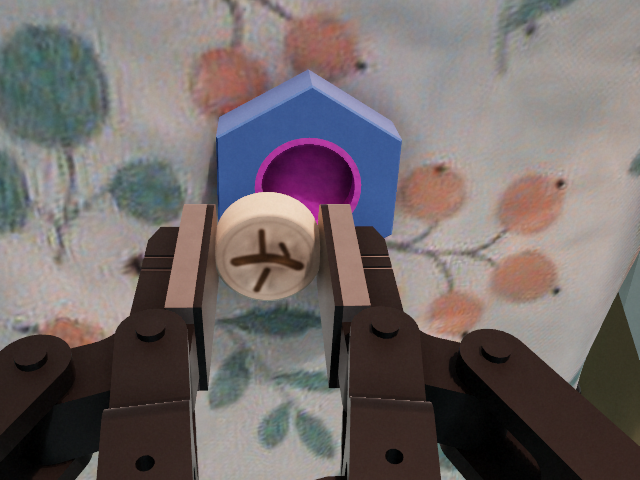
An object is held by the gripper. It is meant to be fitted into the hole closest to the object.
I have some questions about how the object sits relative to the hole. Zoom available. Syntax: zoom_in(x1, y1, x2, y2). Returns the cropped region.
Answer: zoom_in(120, 80, 410, 370)
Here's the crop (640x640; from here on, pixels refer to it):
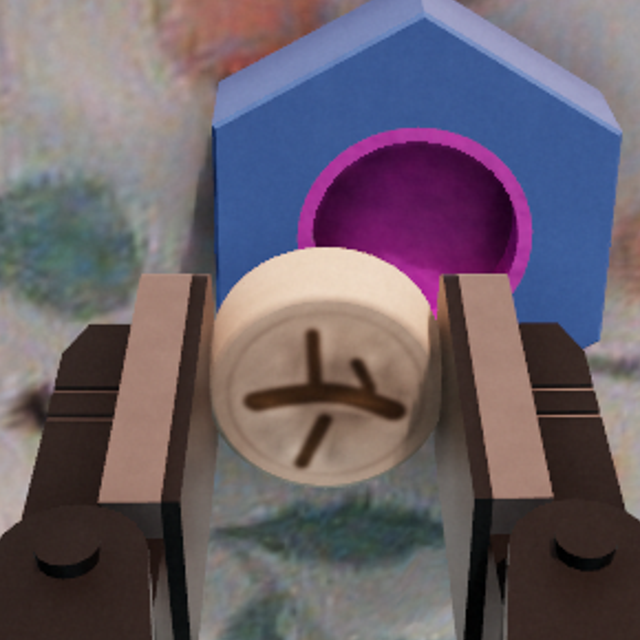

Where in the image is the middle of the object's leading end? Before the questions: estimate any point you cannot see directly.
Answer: (326, 344)

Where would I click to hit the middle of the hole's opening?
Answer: (415, 239)

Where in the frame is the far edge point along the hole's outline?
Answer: (422, 331)

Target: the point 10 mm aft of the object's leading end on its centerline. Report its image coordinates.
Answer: (326, 396)

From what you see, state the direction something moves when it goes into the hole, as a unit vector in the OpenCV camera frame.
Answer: [-0.08, -0.47, 0.88]

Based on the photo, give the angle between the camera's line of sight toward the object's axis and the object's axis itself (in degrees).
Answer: 32 degrees

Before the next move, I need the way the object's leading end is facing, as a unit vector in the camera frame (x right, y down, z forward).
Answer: [-0.07, -0.54, 0.84]

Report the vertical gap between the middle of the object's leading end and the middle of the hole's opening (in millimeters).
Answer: 31 mm

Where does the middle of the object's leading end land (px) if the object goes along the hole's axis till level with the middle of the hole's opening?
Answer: (323, 229)

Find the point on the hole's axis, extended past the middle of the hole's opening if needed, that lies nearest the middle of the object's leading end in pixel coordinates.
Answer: (433, 355)

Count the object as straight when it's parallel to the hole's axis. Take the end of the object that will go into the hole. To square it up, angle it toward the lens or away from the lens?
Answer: Away from the lens

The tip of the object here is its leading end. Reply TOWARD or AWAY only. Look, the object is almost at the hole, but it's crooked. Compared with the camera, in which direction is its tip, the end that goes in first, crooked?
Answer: TOWARD

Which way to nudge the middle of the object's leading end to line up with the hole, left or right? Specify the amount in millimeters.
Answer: Right, 11 mm

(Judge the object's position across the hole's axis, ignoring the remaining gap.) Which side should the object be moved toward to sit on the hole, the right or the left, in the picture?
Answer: right

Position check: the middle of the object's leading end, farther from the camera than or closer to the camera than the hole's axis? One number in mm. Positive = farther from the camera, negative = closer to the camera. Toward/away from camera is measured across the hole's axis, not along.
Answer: -3

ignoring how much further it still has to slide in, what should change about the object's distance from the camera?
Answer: make it farther
